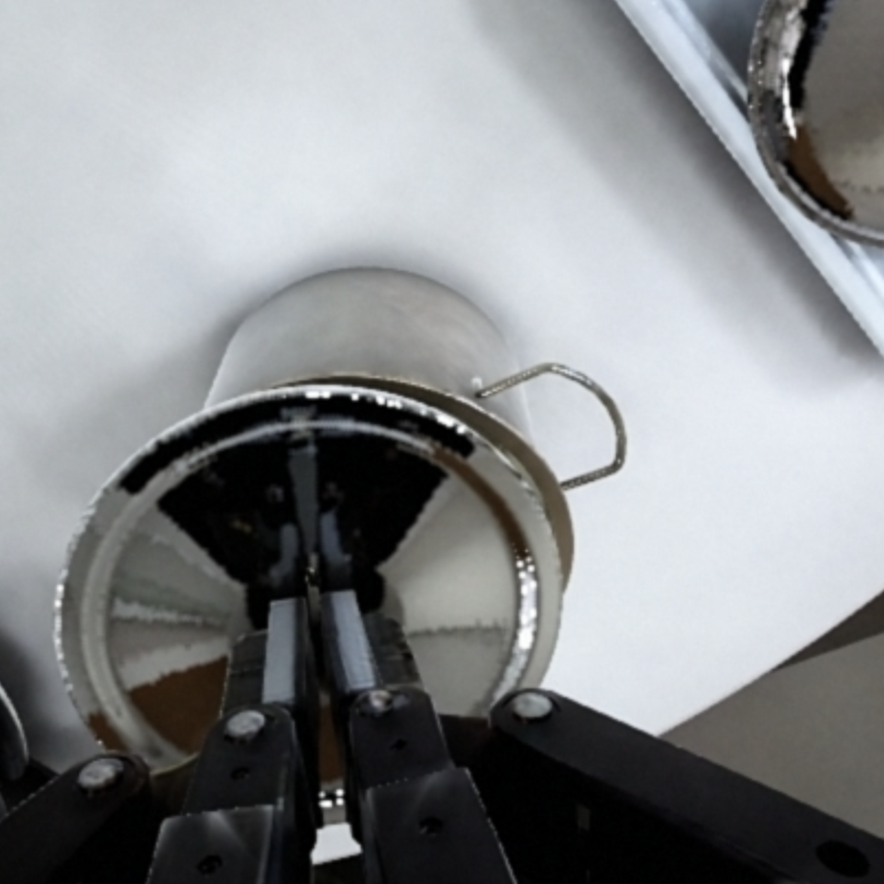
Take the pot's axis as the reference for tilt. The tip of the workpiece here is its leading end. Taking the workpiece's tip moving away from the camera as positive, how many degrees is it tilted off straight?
13°

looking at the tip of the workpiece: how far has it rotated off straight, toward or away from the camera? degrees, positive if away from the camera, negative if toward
+13°

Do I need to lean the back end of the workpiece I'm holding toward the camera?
No.

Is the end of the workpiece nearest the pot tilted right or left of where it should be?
left

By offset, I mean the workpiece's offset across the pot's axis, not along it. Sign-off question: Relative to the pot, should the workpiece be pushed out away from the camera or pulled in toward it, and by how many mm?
Out away from the camera, 5.1 mm

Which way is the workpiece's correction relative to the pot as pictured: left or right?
Right
